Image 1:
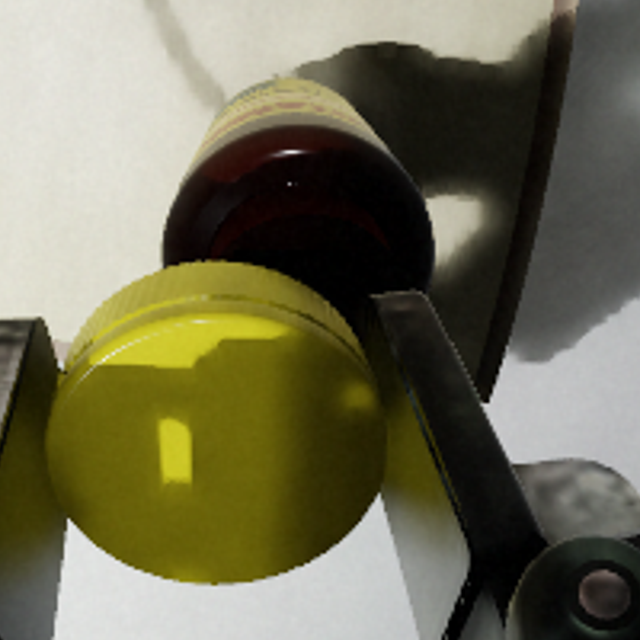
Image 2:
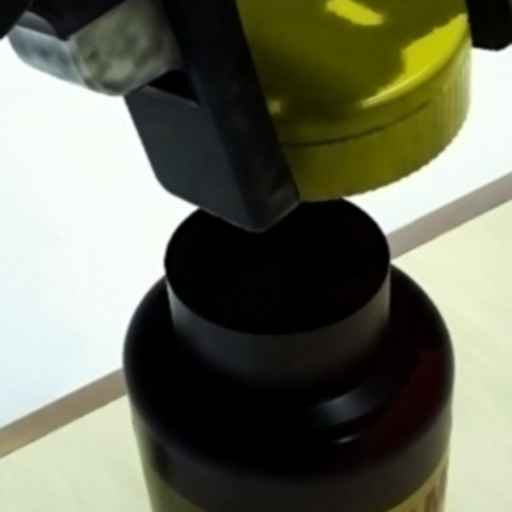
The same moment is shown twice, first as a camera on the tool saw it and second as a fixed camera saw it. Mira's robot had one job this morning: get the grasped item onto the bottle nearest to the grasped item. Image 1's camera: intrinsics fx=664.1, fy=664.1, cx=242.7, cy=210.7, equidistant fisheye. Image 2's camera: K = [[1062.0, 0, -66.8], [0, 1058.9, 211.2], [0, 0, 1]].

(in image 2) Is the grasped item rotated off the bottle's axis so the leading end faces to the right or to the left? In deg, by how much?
3 deg right
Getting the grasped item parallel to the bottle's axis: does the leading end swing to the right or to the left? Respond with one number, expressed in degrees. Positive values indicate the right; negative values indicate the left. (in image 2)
-3
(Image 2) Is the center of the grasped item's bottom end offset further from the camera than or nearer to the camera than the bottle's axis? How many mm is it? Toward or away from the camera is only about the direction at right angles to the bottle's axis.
10.9 mm further
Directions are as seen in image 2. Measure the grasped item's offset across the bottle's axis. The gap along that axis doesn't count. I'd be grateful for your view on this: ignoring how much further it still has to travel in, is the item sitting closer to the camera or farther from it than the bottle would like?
farther
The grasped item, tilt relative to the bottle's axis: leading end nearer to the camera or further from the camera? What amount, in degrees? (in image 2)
4 deg further
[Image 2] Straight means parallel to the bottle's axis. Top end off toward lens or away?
toward
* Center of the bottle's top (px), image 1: [304, 313]
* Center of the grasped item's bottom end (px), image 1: [215, 404]
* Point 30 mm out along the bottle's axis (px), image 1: [317, 429]
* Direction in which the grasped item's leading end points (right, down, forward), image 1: [-0.06, -0.27, 0.96]
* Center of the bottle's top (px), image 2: [273, 254]
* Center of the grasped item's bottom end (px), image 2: [314, 102]
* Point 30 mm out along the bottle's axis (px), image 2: [261, 91]
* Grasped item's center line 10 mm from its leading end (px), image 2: [308, 47]
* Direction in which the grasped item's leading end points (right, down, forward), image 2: [0.32, 0.69, 0.65]
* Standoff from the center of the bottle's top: 19.5 mm
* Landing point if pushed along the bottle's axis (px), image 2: [318, 204]
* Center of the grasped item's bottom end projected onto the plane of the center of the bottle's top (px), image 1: [224, 335]
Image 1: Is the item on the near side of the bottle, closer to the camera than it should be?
No
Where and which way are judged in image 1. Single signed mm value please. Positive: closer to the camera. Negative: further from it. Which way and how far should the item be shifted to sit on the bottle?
3.9
